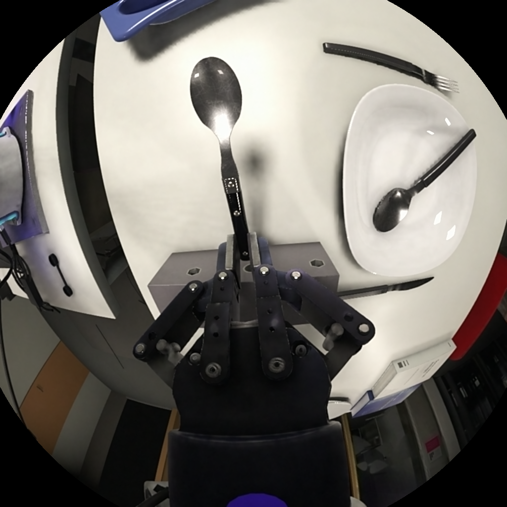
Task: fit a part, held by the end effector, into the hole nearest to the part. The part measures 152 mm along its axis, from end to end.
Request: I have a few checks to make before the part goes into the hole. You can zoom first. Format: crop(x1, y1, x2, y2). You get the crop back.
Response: crop(180, 200, 280, 300)
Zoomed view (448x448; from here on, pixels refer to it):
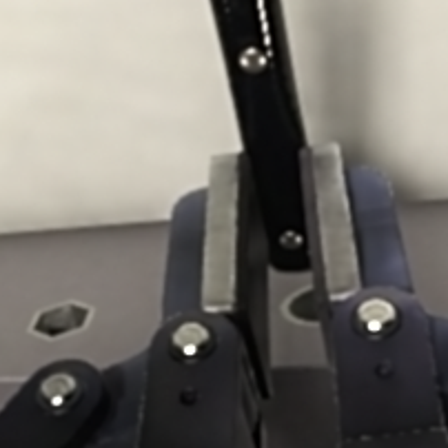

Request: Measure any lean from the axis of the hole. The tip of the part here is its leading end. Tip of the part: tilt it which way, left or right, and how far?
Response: 3° to the left

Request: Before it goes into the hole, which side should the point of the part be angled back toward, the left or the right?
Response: It should be angled back toward the left.

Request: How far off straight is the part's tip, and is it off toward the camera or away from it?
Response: 19°, away from the camera

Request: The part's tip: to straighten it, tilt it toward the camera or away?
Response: Toward, by 19°.

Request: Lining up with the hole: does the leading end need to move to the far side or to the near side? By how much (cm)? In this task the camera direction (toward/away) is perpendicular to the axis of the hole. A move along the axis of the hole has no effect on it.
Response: far side, 0.42 cm

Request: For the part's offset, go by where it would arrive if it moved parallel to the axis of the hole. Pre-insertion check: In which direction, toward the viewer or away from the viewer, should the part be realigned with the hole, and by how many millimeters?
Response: Away from the viewer, 4.2 mm
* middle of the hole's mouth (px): [330, 303]
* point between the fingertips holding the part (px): [284, 191]
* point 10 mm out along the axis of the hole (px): [325, 261]
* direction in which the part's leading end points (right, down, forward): [0.11, 0.68, 0.72]
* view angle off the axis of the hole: 58 deg
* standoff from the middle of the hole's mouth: 1.16 cm
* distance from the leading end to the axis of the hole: 0.67 cm
